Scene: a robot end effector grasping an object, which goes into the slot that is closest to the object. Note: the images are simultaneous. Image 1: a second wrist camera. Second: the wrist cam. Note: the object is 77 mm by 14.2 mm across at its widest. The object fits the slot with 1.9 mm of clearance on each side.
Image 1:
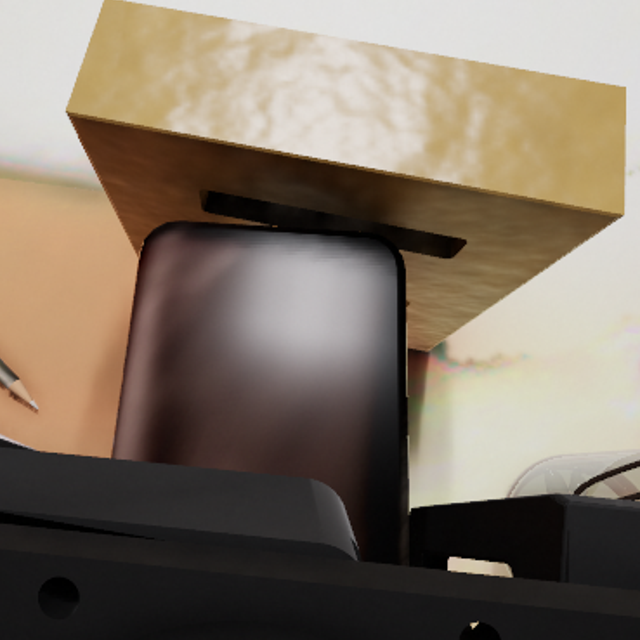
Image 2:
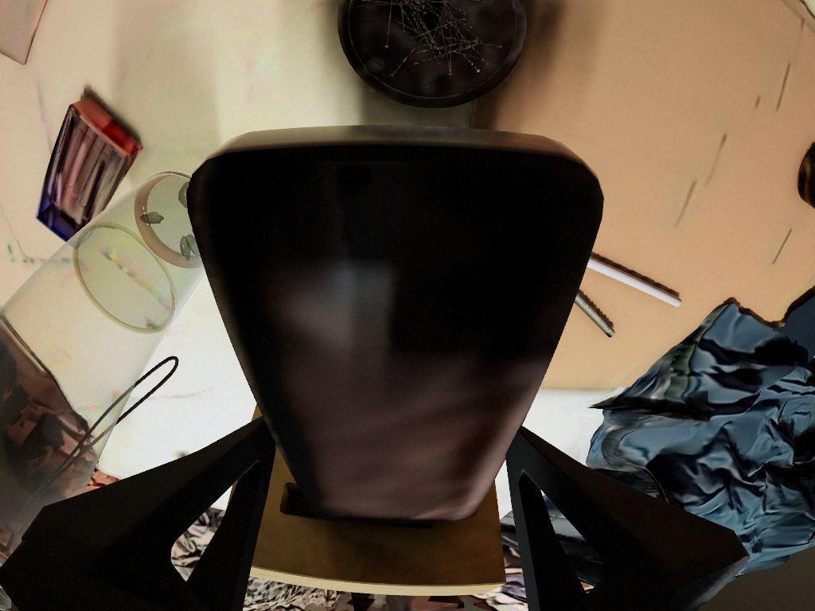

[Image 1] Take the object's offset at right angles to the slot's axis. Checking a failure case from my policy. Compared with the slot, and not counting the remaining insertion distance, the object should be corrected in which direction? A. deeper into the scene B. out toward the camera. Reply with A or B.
A

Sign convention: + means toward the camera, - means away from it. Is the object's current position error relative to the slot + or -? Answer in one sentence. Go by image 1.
The error is +.

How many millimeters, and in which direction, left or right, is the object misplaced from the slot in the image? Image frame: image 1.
16.0 mm, left

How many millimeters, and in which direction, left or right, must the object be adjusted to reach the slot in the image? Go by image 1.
16.0 mm, right

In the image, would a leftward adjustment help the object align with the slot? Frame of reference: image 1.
No

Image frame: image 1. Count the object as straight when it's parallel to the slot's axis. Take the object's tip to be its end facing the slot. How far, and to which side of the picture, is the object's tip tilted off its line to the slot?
8° to the left
